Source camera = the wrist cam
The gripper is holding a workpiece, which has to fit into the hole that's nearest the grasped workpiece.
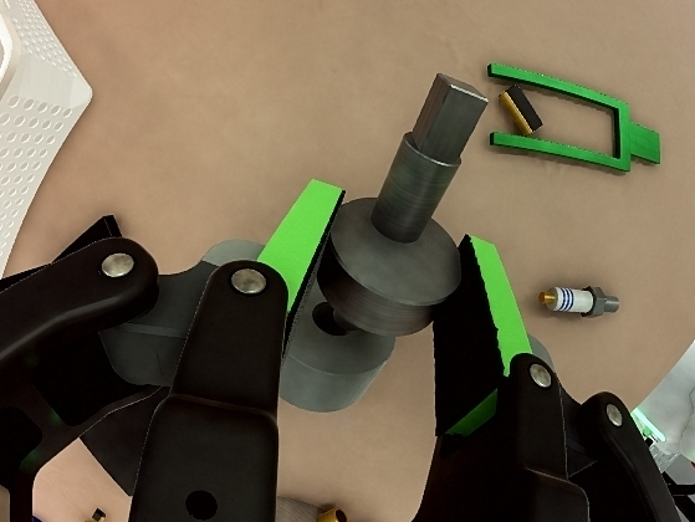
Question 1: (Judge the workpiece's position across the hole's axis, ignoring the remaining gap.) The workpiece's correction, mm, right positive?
-4.7 mm
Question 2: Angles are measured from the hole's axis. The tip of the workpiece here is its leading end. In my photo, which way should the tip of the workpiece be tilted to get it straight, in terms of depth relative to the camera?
Toward the camera
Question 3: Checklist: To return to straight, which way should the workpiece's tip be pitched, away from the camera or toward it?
The tip should be pitched 10° toward the camera.
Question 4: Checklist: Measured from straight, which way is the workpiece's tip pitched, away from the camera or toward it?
The tip is pitched 10° away from the camera.
